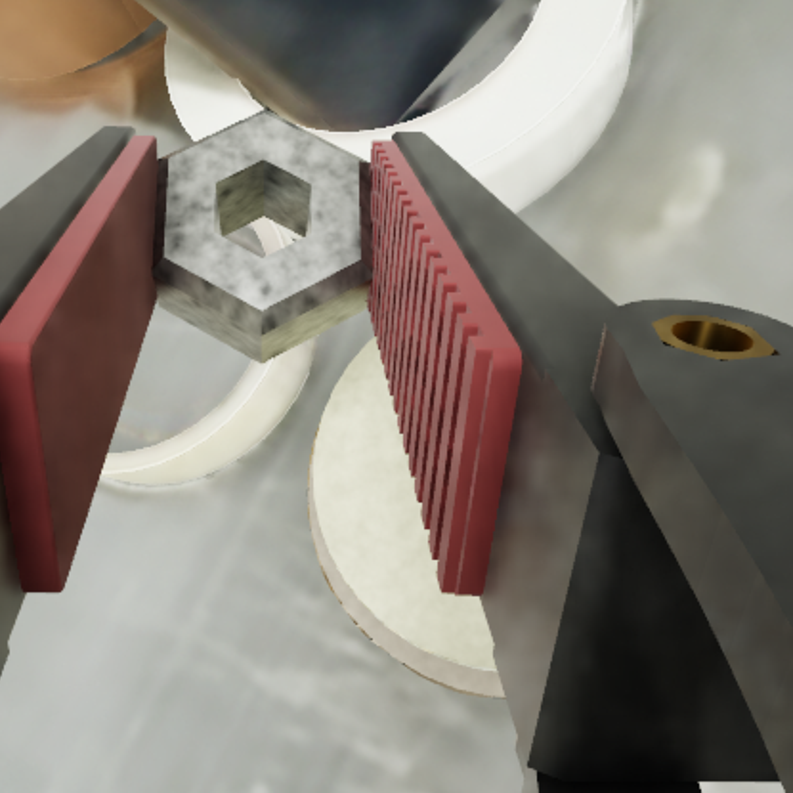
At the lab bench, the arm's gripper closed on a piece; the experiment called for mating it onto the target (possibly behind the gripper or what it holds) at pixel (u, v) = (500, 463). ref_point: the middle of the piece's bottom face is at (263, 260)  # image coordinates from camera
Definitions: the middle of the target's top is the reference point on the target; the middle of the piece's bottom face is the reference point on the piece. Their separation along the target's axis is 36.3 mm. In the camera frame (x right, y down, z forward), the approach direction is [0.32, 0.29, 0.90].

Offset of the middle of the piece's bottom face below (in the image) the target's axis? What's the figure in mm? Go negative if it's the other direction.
-26

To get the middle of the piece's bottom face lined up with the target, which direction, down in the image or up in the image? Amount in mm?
Down, 26 mm

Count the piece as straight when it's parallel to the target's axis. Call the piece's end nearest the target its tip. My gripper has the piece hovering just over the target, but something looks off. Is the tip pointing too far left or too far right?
Too far left.
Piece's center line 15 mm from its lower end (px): (263, 209)
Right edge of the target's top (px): (720, 447)
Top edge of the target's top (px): (485, 282)
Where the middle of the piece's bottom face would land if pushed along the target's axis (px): (327, 342)
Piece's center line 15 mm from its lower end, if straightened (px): (226, 212)
